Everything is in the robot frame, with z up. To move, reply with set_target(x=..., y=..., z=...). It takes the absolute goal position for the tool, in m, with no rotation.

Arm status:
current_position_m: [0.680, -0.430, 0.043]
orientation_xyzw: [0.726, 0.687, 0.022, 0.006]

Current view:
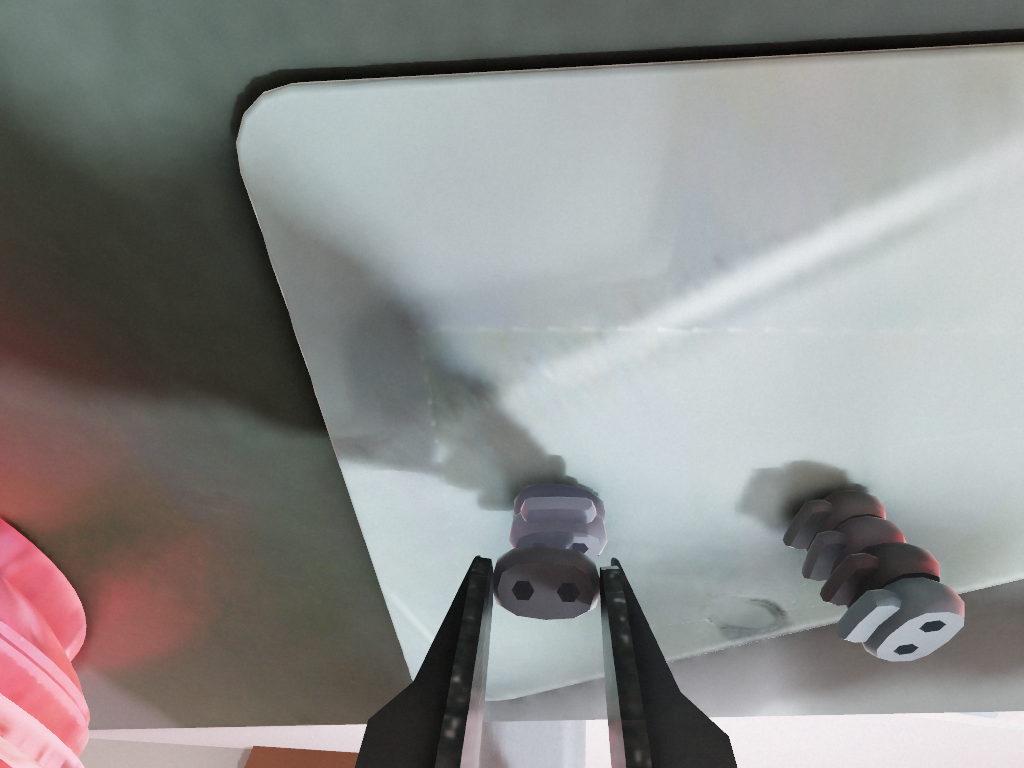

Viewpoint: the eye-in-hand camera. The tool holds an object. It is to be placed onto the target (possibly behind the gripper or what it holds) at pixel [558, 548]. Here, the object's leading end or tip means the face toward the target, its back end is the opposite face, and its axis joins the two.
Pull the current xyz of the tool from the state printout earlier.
[0.680, -0.430, 0.043]
